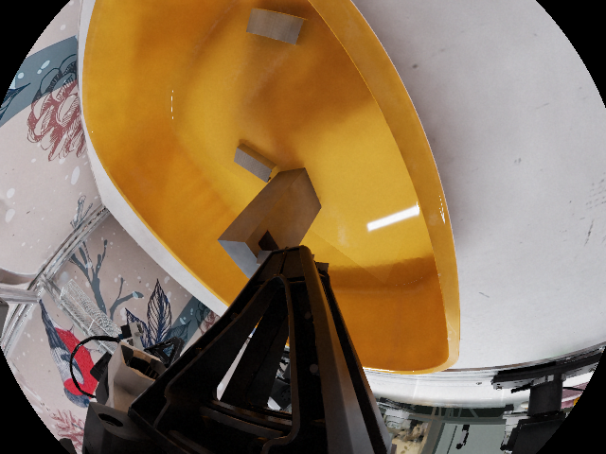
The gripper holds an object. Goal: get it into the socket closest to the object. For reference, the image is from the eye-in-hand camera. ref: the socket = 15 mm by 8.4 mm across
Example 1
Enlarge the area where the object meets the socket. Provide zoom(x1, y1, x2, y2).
zoom(230, 210, 340, 320)
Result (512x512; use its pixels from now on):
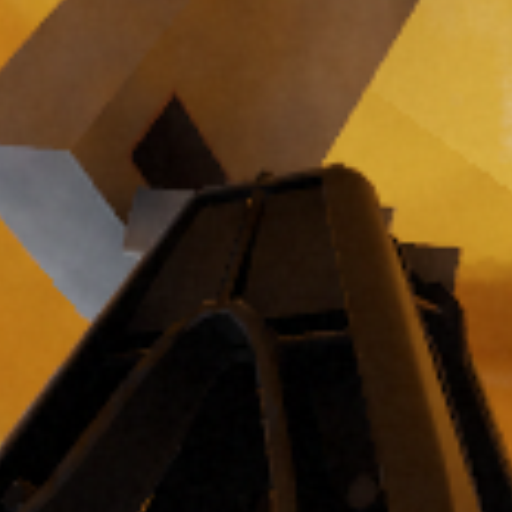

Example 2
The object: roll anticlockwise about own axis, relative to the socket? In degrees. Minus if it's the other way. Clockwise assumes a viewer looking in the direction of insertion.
25.5

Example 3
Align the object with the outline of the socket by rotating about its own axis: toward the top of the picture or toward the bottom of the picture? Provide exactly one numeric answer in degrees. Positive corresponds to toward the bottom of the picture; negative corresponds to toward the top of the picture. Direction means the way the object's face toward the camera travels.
-25.5

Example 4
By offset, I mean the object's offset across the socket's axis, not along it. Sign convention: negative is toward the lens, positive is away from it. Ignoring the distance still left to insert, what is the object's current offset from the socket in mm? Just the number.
-2.7

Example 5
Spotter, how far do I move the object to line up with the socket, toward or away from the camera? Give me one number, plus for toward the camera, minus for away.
-2.7 mm

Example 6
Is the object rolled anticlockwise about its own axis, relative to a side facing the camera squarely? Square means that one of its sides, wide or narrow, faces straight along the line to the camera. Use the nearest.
no

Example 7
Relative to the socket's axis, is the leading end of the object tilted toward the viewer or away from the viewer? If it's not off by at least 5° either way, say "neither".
neither

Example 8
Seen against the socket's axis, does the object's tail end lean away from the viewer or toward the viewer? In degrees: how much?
1.1° away
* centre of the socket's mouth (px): [189, 180]
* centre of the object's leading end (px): [173, 238]
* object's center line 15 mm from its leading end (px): [305, 253]
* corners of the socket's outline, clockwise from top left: [175, 93], [242, 201], [203, 263], [128, 156]
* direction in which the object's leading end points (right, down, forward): [-0.84, 0.01, 0.54]
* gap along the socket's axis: 1.2 mm
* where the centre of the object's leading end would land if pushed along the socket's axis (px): [163, 237]
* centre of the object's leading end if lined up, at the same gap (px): [198, 181]
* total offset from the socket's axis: 6.3 mm
